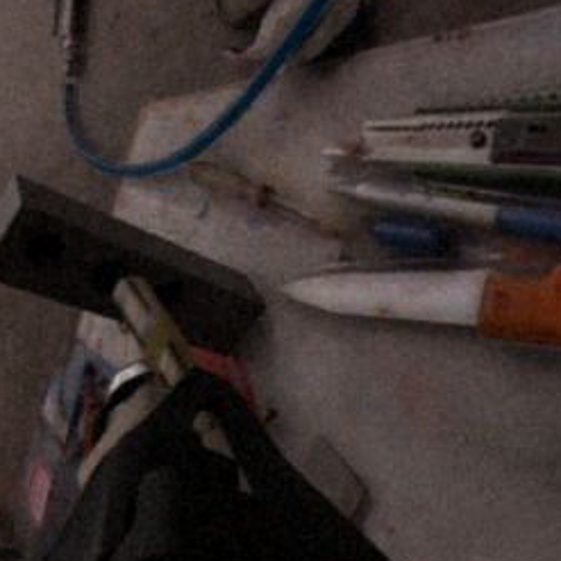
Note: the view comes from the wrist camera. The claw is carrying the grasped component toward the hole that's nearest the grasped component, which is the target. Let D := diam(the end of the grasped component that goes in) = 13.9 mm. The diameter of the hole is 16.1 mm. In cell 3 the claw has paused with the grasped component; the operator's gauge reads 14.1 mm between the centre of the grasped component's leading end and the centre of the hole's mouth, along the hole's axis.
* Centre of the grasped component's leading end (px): (124, 282)
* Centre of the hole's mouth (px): (110, 275)
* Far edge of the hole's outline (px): (115, 289)
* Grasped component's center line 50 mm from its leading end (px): (185, 379)
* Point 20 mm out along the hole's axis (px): (121, 305)
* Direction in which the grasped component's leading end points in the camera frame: [-0.45, -0.53, 0.72]
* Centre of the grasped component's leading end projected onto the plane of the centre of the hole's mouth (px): (116, 262)
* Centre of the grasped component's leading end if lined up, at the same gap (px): (118, 296)

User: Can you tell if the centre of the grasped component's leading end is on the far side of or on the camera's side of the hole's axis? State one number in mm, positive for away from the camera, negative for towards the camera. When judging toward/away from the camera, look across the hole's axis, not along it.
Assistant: -5

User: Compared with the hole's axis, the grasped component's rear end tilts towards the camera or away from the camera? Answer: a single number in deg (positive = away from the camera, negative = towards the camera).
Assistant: 7

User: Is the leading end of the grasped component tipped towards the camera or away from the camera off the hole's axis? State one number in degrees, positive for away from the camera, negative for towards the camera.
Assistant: -7

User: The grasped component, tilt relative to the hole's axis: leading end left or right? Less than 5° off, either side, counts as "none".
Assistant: Left

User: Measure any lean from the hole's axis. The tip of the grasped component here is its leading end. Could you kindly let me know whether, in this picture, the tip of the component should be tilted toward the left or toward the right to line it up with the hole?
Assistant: The tip should be tilted toward the right.

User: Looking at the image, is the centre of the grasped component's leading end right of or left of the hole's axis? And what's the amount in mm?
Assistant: Right, 4 mm

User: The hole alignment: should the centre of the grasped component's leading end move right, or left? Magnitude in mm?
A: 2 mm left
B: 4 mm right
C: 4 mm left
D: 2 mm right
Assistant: C
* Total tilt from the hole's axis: 10°
